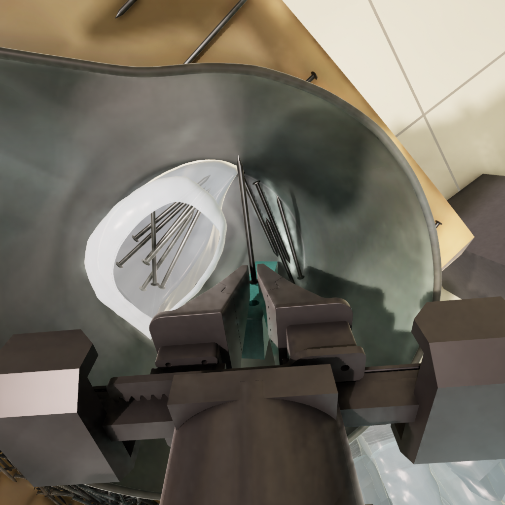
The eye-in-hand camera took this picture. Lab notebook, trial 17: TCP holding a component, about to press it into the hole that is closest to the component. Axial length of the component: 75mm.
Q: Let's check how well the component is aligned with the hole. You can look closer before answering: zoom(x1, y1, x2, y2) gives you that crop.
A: zoom(190, 230, 300, 340)
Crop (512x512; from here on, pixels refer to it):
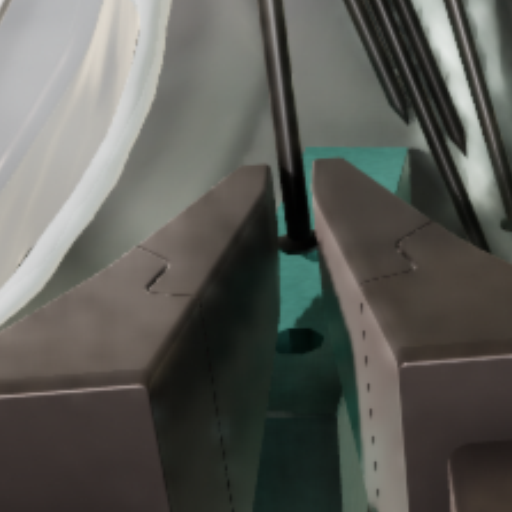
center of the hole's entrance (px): [295, 341]
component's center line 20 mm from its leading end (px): [283, 102]
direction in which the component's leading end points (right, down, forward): [0.12, 0.94, 0.33]
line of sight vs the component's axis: 66 deg
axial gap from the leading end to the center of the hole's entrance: 1.29 cm
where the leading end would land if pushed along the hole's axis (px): [306, 334]
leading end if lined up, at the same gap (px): [289, 252]
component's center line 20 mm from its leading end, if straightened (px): [291, 101]
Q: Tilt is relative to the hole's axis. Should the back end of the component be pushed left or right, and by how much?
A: Right, 3°
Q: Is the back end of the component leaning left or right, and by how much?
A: Left, 3°
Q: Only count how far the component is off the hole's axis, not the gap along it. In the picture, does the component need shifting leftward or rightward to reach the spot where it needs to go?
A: It needs shifting leftward.
